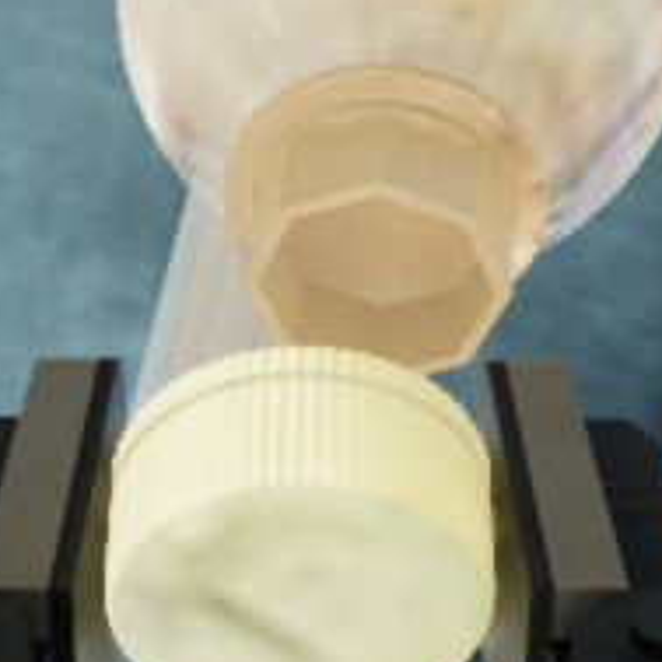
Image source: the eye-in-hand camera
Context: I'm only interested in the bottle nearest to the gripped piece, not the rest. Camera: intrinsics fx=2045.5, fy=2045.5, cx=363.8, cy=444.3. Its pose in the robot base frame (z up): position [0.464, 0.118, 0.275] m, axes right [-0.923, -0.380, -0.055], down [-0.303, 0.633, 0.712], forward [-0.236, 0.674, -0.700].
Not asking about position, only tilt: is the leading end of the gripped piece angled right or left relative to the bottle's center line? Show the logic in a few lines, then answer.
Leading end at (301, 483)
10 mm back along its center line: (302, 577)
If it were straight, that would be at (291, 577)
The difference has a component of 10.9 px right
At about 12.98 px/mm, that's 10.9 / 12.98 = 0.8 mm
Its back end leans asin(0.8 / 10) = 5° that way, so its leading end points left
Answer: left
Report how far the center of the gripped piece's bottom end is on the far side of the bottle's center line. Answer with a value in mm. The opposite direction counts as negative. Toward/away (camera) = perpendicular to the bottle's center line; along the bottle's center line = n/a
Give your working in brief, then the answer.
Leading end at (301, 483), bottle at (376, 289)
Gap along the axis ≈ 30.8 mm
Pushed straight on, it lands at (327, 238)
Its miss has a component of 46.8 px closer to the camera
Scale that way ≈ 8.28 px/mm
Offset = 46.8 / 8.28 = 5.7 mm
Answer: -5.7
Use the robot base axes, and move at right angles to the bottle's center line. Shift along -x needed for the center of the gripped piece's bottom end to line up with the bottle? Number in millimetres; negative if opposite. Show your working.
Move right ≈ 4.9 mm, along [-0.95, -0.31, 0.00]
Move farther from the camera ≈ 5.7 mm, along [-0.31, 0.95, 0.00]
x: 4.9 × -0.95 + 5.7 × -0.31 = -6.4 mm
Answer: 6.4
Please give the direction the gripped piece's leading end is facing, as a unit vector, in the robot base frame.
[0.08, 0.04, -1.00]
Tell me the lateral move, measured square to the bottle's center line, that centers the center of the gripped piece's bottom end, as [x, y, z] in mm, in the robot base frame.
[-6.4, 3.8, 0.0]
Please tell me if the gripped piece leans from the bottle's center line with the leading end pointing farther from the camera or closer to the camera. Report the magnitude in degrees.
1° farther
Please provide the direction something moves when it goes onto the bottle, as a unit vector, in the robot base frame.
[0.00, 0.00, -1.00]
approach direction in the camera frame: [0.06, -0.71, 0.70]
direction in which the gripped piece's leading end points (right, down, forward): [-0.03, -0.71, 0.70]
